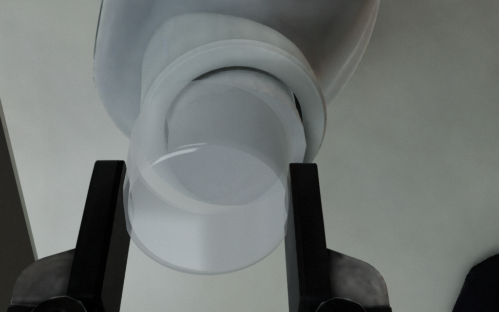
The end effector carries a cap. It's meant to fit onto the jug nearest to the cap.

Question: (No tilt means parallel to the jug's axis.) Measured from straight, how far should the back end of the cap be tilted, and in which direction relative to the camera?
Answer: 3°, toward the camera

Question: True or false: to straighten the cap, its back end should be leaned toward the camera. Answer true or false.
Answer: true

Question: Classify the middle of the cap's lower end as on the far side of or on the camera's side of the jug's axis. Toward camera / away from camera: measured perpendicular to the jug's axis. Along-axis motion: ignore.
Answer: Camera's side

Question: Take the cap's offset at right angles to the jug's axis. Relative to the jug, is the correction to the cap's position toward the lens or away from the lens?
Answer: Away from the lens

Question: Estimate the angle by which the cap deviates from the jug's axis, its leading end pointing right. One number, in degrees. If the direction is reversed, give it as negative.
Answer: 4

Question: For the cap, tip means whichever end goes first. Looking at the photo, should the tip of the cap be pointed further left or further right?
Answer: It should be pointed further left.

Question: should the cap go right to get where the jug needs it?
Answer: yes

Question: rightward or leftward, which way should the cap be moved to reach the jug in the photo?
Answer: rightward

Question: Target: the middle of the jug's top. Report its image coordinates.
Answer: (237, 151)

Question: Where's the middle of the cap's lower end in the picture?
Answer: (211, 151)

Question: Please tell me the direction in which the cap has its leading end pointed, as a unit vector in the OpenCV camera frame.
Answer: [-0.02, -0.59, 0.81]

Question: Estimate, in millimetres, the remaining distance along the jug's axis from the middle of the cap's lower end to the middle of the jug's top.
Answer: 3.5 mm

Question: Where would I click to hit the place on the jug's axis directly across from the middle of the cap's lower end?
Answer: (238, 157)

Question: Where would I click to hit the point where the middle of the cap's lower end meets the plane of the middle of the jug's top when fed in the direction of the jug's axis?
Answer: (210, 144)
